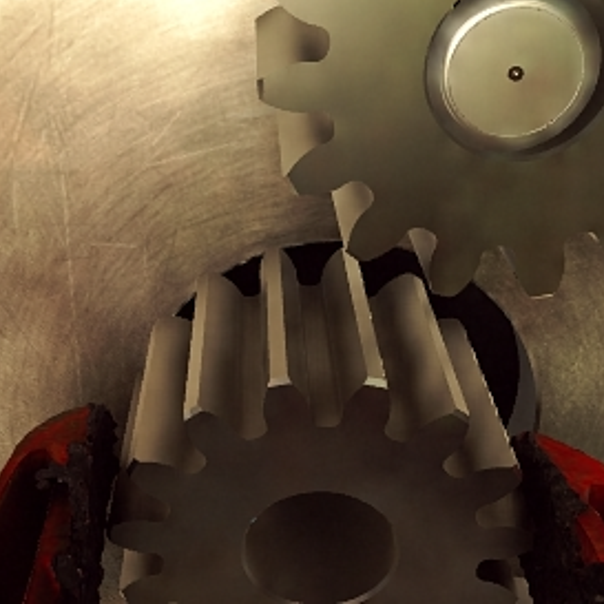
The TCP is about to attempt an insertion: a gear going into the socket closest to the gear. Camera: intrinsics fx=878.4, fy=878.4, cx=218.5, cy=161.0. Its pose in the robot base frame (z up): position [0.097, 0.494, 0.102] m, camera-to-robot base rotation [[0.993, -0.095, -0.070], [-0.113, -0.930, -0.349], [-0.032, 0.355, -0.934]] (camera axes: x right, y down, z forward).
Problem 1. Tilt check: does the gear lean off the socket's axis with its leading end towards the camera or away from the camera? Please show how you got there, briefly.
If it were straight, the gear would be seen about 36° from end-on
It's seen about 38° from end-on
Its rear end leans 38 - 36 = 2° away from the camera, so its leading end points towards the camera
Final answer: towards

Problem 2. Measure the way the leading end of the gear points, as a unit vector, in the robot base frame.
[0.00, 0.03, -1.00]

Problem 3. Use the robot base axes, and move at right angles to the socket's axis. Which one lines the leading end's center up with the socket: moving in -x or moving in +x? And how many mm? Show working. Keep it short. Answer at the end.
Move right ≈ 3.5 mm, along [1.00, 0.03, 0.00]
Move away from the camera ≈ 5.4 mm, along [0.03, -1.00, 0.00]
x: 3.5 × 1.0 + 5.4 × 0.03 = 3.7 mm
Final answer: 3.7 mm +x

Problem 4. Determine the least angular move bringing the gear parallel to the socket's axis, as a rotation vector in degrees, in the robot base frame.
[-2, 0, 0]

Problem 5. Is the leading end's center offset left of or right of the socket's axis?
left

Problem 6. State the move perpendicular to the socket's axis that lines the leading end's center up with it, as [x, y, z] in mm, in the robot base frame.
[3.7, -5.3, 0.0]

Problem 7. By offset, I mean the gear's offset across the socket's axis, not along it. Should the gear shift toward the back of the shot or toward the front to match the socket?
Toward the back

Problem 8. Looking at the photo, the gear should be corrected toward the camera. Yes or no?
No
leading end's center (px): (305,393)
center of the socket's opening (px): (336,420)
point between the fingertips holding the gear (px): (310,470)
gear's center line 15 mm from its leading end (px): (313,479)
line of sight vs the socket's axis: 37 degrees
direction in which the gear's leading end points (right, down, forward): [0.03, -0.39, 0.92]
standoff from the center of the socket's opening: 1.2 mm
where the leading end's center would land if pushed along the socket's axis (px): (304,388)
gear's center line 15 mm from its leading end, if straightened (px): (313,476)
